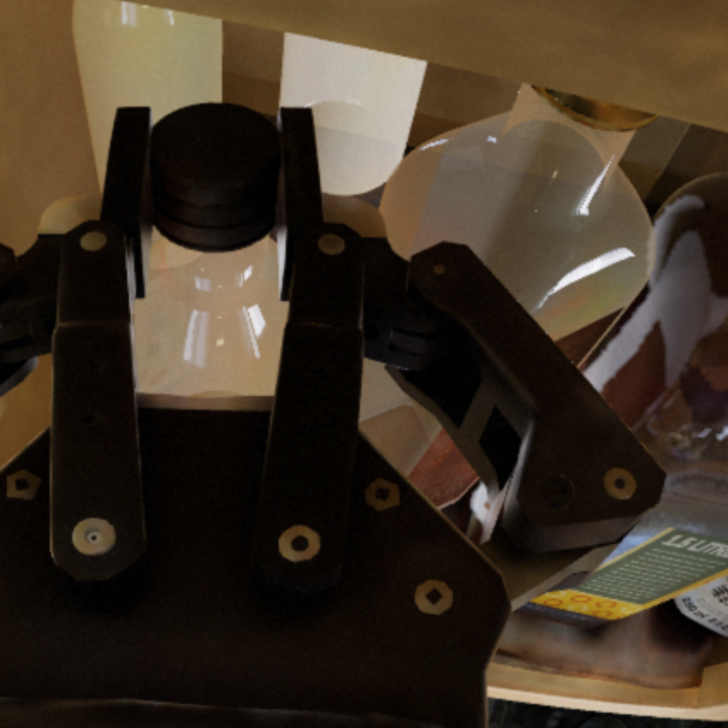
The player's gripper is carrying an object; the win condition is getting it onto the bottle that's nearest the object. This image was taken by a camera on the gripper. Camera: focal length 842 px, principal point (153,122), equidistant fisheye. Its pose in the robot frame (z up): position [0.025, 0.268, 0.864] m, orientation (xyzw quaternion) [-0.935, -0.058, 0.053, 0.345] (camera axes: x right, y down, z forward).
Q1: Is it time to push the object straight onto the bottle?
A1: Not yet. Swing the object's top 13° nearer to the camera, pivoting on its lower end. Then slide it straight on.
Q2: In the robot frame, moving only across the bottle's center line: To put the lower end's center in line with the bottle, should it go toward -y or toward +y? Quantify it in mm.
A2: 0.4 mm +y
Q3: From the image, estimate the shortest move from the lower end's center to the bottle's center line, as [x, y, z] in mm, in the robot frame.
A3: [0.2, 0.4, 0.0]
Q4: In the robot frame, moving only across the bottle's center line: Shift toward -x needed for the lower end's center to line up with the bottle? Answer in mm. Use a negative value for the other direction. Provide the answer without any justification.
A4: -0.2
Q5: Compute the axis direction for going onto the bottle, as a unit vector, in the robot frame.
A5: [0.00, 0.00, -1.00]
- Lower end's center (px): (214,206)
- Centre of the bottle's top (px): (215,217)
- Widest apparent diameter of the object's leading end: 132 px
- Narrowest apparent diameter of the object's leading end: 88 px
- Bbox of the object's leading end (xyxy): [148, 165, 281, 253]
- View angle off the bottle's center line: 34°
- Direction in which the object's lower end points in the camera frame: [0.05, 0.81, 0.59]
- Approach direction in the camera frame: [0.06, 0.65, 0.76]
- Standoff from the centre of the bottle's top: 5.0 mm
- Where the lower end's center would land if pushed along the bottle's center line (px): (214,219)
